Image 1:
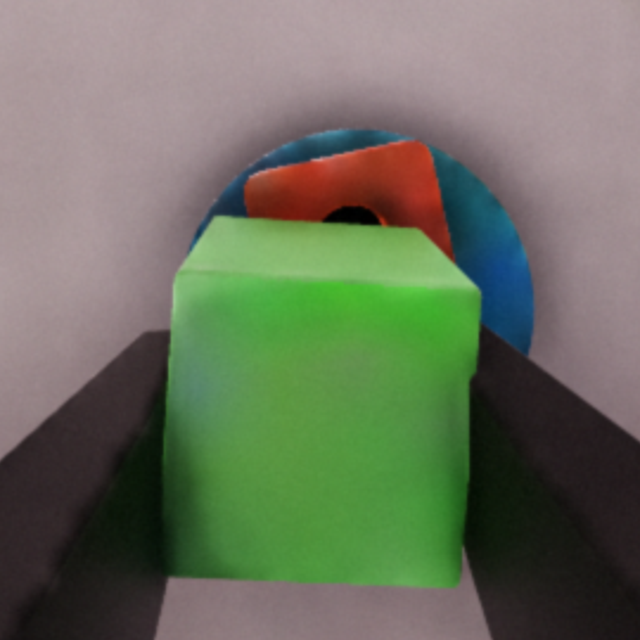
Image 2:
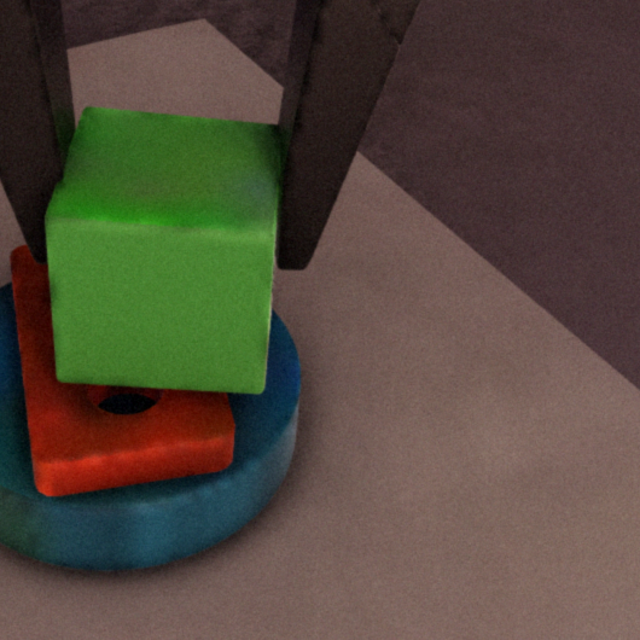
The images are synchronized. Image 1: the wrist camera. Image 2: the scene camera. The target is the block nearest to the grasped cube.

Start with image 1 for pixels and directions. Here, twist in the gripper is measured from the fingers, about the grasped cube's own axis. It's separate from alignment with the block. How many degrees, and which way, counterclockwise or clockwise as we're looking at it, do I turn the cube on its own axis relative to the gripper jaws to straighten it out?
5.2 degrees counterclockwise
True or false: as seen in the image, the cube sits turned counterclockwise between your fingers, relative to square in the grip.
False
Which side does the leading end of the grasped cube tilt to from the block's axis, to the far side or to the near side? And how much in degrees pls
Near side, 3.9°
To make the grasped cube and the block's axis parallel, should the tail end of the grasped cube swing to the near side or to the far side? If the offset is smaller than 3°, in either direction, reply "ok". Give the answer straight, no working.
Near side
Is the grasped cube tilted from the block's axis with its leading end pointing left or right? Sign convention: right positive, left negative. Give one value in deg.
1.3
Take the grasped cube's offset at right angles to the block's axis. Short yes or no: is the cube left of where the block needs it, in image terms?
Yes
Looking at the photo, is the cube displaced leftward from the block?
Yes
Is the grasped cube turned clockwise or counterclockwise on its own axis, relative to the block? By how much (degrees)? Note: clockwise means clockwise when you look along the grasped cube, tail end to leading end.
Clockwise, 15.7°
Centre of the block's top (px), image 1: x=369, y=318
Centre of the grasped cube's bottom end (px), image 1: x=310, y=324
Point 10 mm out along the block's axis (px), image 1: x=379, y=341
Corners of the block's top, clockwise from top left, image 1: x=237, y=176, x=429, y=135, x=500, y=461, x=306, y=508
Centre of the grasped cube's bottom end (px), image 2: x=173, y=326
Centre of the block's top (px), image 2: x=116, y=333
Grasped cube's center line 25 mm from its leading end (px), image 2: x=174, y=179
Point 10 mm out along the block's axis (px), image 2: x=114, y=281
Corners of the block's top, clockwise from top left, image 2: x=7, y=243, x=184, y=228, x=240, y=434, x=31, y=466
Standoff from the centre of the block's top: 1.3 mm
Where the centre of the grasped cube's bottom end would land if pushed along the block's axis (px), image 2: x=173, y=333
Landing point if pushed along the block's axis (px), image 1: x=310, y=322
